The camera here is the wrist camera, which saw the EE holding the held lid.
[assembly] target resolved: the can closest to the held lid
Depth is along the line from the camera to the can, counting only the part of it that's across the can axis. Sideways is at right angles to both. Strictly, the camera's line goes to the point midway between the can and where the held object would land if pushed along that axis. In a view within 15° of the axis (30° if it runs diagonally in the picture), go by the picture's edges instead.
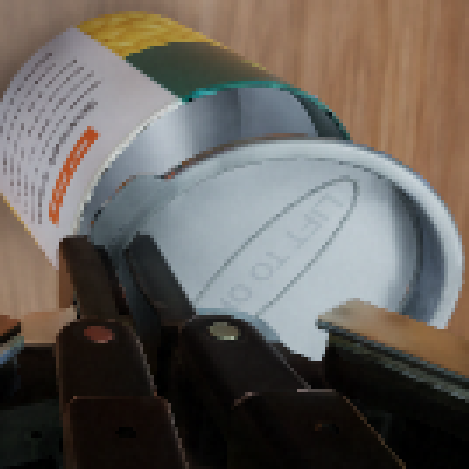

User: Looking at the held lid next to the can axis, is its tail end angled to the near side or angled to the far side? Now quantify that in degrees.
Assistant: near side, 11°

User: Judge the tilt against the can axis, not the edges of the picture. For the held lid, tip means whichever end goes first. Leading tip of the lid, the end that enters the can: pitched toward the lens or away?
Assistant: Away

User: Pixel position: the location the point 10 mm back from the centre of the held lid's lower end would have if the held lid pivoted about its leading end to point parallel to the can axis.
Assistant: [289, 297]

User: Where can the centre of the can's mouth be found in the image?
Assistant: [221, 231]

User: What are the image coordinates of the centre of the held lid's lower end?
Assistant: [259, 270]

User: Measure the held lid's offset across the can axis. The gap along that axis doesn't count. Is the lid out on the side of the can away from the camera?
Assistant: Yes

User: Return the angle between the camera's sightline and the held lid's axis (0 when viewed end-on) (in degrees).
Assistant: 37°

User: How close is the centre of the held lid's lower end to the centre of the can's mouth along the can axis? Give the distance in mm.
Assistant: 12.0 mm

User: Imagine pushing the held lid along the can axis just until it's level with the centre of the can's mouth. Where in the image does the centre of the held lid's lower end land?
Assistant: [227, 242]

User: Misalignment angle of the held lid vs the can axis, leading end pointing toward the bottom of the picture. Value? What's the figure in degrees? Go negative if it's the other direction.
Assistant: -15
